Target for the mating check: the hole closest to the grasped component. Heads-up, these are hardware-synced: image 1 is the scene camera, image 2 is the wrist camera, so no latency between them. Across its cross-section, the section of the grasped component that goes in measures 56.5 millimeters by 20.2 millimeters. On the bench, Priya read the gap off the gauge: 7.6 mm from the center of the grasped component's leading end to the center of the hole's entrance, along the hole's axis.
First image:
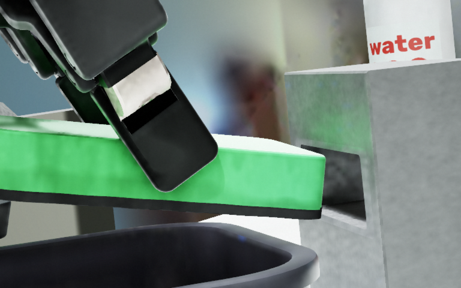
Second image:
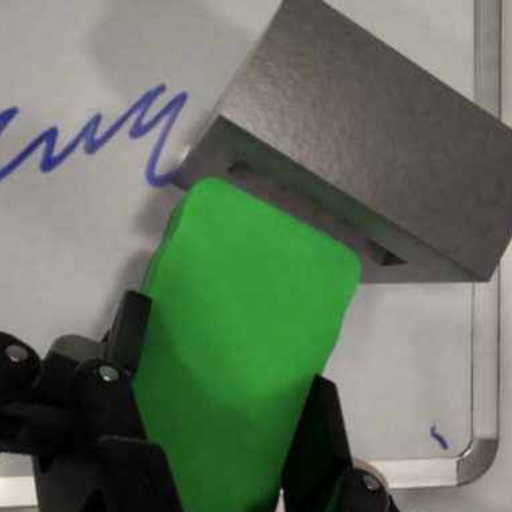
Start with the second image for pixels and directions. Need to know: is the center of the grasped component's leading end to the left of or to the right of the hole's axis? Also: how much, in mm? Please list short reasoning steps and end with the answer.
Leading end at (276, 220), hole at (315, 216)
Gap along the axis ≈ 7.6 mm
Pushed straight in, it lands at (288, 197)
Its miss has a component of 32.8 px to the left
Scale that way ≈ 3.34 px/mm
Offset = 32.8 / 3.34 = 9.8 mm
=> left, 9.8 mm
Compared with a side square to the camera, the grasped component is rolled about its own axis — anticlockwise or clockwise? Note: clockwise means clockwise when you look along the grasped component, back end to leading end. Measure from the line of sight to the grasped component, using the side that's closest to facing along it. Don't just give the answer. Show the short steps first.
Across its leading end, its midline runs from (202, 181) to (345, 256)
Square to the camera, that would run from (198, 188) to (353, 251)
So it's rolled about 15° clockwise
=> clockwise
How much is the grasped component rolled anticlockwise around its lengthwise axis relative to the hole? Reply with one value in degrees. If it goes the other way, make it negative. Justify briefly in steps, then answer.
Across its leading end, its midline runs from (202, 181) to (345, 256)
Matched to the hole, that would run from (201, 182) to (347, 255)
So it's rolled about 3° clockwise
=> -3
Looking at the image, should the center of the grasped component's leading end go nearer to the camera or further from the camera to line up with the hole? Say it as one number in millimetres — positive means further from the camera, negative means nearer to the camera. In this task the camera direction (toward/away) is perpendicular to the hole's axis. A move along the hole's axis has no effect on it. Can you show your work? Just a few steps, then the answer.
The second image: leading end at (276, 220), hole at (315, 216)
The first image: leading end at (298, 177), hole at (331, 184)
Let g be the gap along the axis, d the offset away from the second image's camera, and s the offset to the right in the second image
s ≈ -9.8 mm
In the second image it looks 6.4 mm out along the axis: 0.97 g + 0.23 d + 0.01 s = 6.4
In the first image it looks -3.7 mm across the axis (down is positive): 1.0 d - 0.06 s = -3.7
Solving: g = 7.7 mm, d = -4.3 mm
=> 4.3
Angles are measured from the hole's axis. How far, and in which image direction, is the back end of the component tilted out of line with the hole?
7° to the right
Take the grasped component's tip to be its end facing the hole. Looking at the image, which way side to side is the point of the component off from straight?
Left
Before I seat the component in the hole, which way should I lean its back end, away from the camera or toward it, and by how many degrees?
Away from the camera, by 10 degrees.
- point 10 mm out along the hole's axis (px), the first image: (301, 188)
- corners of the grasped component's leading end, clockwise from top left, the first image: (275, 139), (331, 156), (324, 219), (268, 195)
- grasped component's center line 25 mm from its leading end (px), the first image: (227, 172)
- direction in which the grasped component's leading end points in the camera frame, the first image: [0.94, 0.08, 0.33]
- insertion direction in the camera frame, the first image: [0.96, -0.12, 0.24]
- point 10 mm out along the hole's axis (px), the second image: (299, 245)
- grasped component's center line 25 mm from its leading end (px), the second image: (245, 295)
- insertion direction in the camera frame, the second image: [0.48, -0.87, 0.09]
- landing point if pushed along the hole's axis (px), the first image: (320, 174)
